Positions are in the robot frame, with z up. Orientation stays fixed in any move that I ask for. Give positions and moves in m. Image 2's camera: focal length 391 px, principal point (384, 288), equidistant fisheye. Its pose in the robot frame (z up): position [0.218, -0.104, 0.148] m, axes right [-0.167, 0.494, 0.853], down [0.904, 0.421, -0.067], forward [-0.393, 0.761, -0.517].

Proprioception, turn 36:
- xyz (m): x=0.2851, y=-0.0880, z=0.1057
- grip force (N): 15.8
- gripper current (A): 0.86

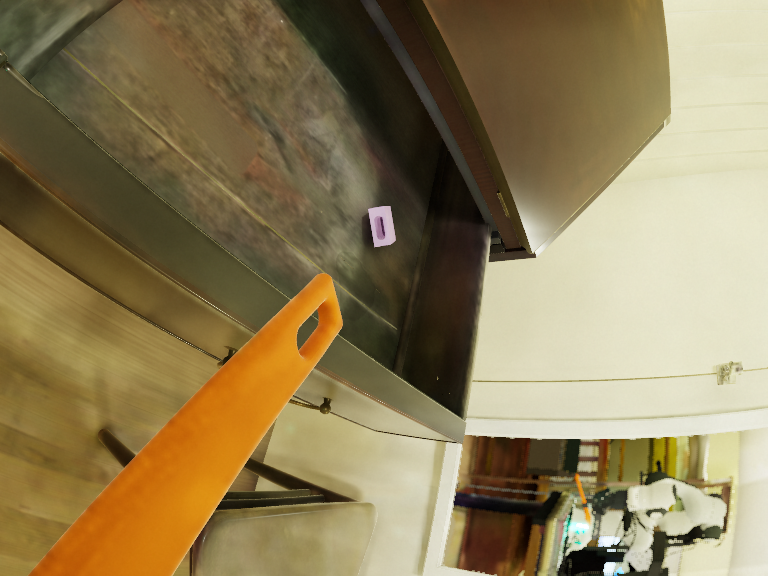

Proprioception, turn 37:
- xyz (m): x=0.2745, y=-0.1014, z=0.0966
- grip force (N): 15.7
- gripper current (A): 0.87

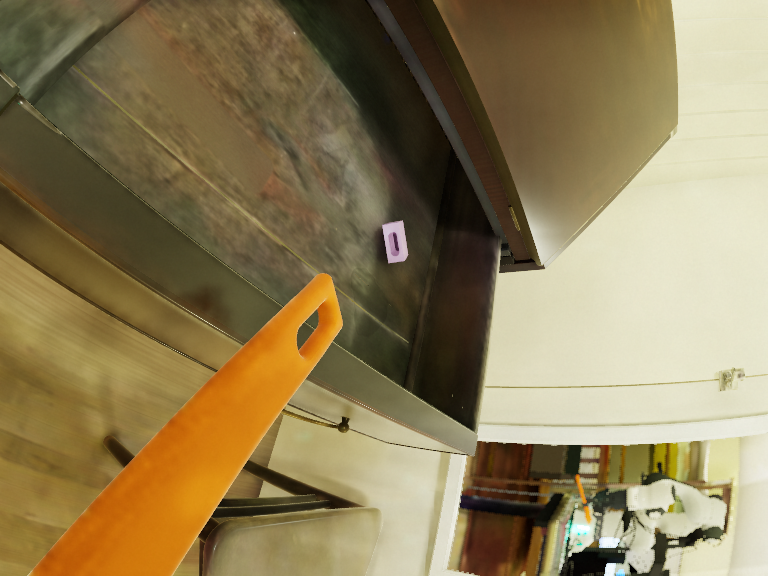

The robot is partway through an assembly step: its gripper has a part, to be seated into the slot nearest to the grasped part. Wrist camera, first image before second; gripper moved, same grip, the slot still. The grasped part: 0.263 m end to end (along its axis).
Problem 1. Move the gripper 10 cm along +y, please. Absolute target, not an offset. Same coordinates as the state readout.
x=0.2745, y=-0.0014, z=0.0966
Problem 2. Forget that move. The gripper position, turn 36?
x=0.2851, y=-0.0880, z=0.1057
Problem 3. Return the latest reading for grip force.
15.7 N
